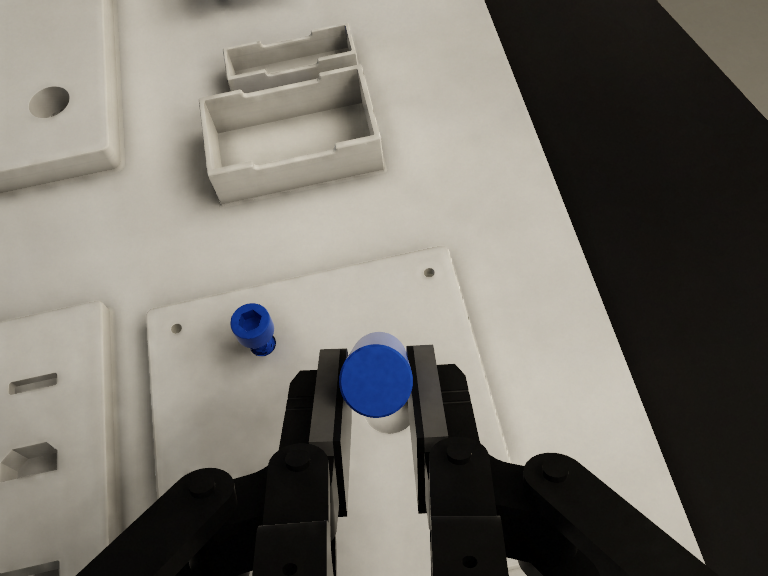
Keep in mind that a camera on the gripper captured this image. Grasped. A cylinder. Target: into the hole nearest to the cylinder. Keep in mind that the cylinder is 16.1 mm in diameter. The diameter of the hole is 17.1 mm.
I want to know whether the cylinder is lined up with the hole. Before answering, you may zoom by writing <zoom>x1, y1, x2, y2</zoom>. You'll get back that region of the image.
<zoom>170, 140, 510, 480</zoom>
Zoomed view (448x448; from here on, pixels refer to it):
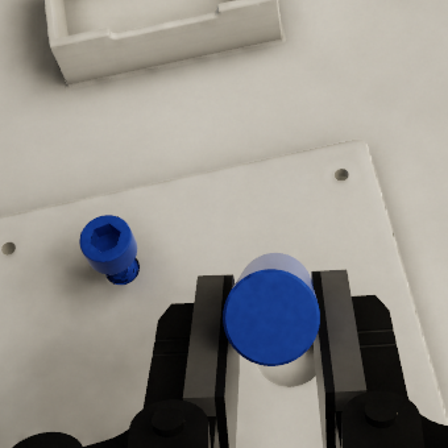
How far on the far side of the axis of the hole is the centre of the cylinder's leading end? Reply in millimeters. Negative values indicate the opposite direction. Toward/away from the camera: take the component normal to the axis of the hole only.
+1.6
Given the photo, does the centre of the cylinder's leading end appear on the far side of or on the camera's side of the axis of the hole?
Far side
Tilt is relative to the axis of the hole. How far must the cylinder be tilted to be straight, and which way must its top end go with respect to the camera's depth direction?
28 degrees, top end away from the camera
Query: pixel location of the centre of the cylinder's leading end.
(275, 290)
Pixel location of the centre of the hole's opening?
(289, 352)
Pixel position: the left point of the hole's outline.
(255, 359)
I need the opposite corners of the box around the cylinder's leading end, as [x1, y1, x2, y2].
[237, 252, 312, 327]
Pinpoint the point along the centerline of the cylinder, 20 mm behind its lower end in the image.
(273, 299)
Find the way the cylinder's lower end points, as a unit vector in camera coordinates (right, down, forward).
[0.01, 0.00, 1.00]
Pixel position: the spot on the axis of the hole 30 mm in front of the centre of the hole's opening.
(280, 306)
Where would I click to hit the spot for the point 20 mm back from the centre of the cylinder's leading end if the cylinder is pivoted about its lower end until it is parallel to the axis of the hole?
(267, 250)
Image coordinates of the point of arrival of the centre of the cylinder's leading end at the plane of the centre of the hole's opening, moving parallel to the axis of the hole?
(287, 346)
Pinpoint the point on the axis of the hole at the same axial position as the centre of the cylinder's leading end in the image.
(278, 296)
